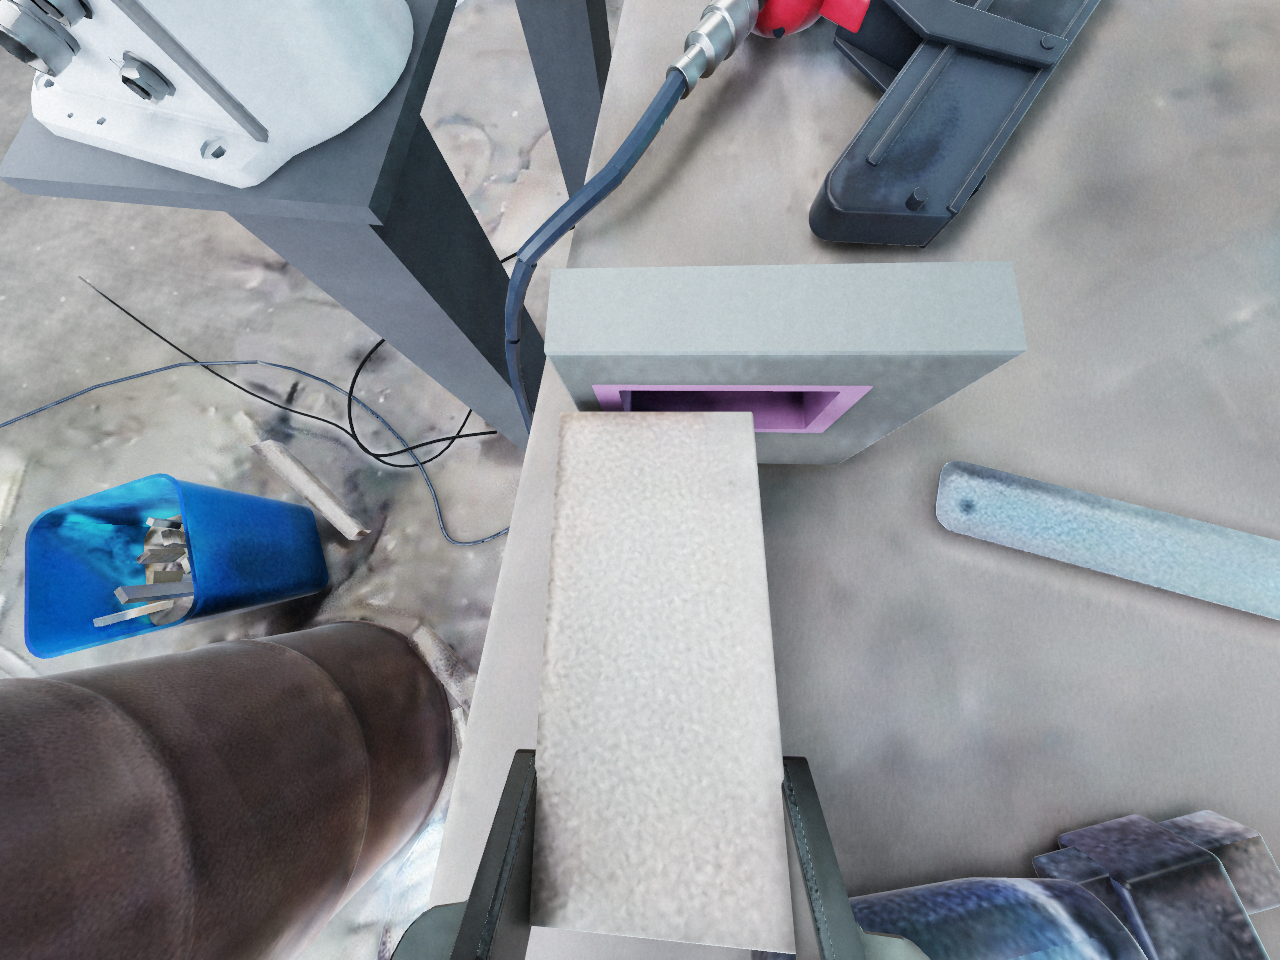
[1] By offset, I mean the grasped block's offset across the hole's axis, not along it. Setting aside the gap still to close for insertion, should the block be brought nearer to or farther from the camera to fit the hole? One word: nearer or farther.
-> nearer
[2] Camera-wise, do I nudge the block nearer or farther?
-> nearer
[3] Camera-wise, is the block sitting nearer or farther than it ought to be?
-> farther
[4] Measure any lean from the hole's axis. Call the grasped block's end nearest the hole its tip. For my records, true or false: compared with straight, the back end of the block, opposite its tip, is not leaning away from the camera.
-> True
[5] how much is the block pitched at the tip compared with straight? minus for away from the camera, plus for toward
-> -6°
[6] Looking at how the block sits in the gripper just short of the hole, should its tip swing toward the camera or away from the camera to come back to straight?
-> Its tip should swing 6° toward the camera.
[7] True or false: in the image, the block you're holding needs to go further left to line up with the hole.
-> False
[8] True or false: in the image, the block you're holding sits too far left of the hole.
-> True
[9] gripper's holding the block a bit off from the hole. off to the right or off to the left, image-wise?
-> to the left
